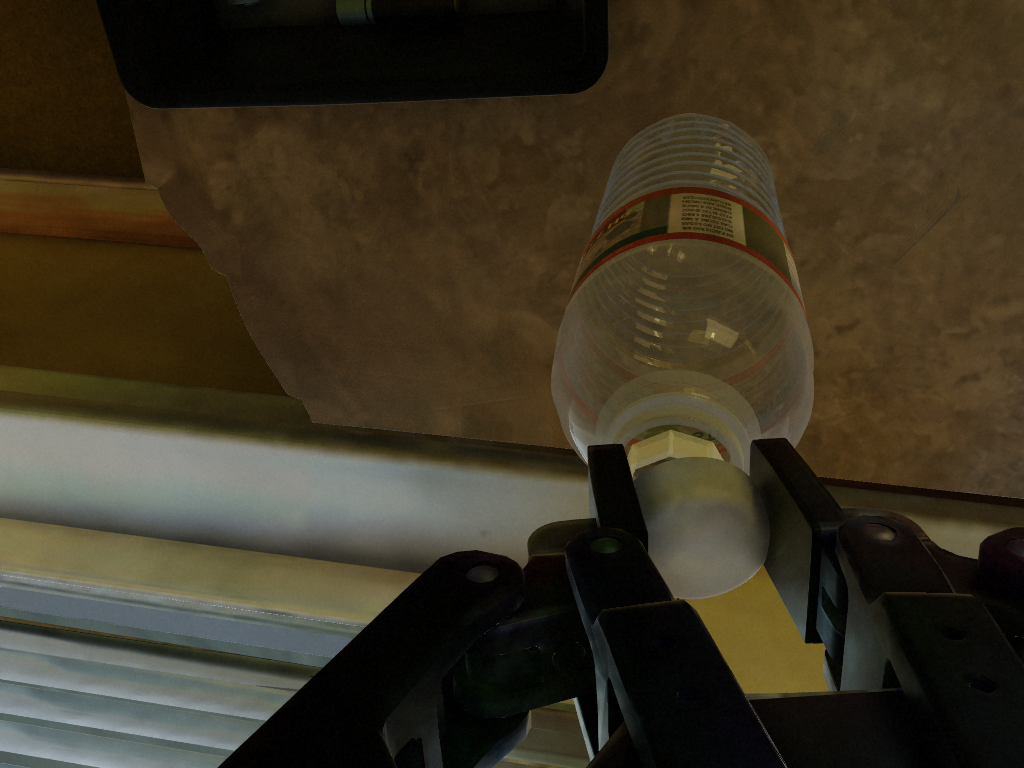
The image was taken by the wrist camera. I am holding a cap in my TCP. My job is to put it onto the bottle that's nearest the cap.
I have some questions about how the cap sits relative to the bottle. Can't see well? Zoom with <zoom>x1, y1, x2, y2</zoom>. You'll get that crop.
<zoom>550, 330, 830, 610</zoom>
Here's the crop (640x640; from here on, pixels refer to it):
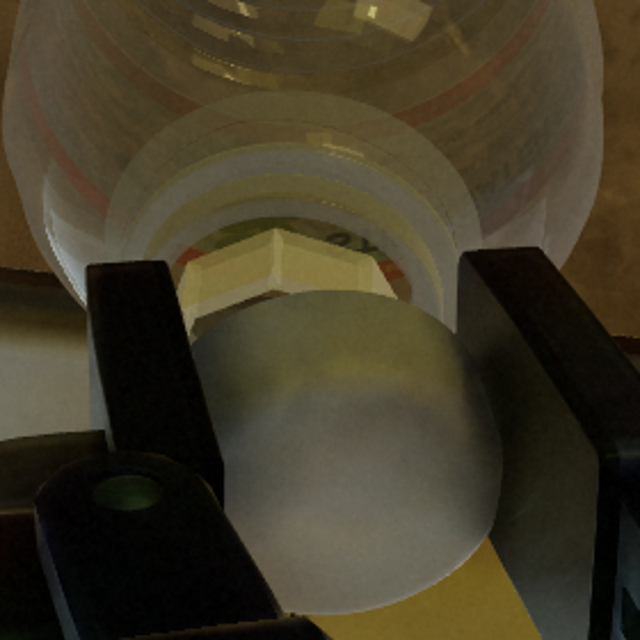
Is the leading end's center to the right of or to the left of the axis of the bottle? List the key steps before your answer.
Leading end at (316, 417), bottle at (283, 381)
Gap along the axis ≈ 5.5 mm
Pushed straight on, it lands at (317, 377)
Its miss has a component of 33.3 px right
Scale that way ≈ 11.55 px/mm
Offset = 33.3 / 11.55 = 2.9 mm
Answer: right
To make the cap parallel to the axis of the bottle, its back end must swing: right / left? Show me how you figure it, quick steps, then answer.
Leading end at (316, 417)
10 mm back along its center line: (336, 499)
If it were straight, that would be at (314, 496)
The difference has a component of 22.9 px right
At about 12.56 px/mm, that's 22.9 / 12.56 = 1.8 mm
Its back end leans asin(1.8 / 10) = 10° that way, so its leading end points left
Answer: left
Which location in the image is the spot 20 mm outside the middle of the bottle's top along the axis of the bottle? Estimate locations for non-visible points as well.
(276, 537)
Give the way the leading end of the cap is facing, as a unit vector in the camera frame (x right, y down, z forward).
[0.00, -0.54, 0.84]
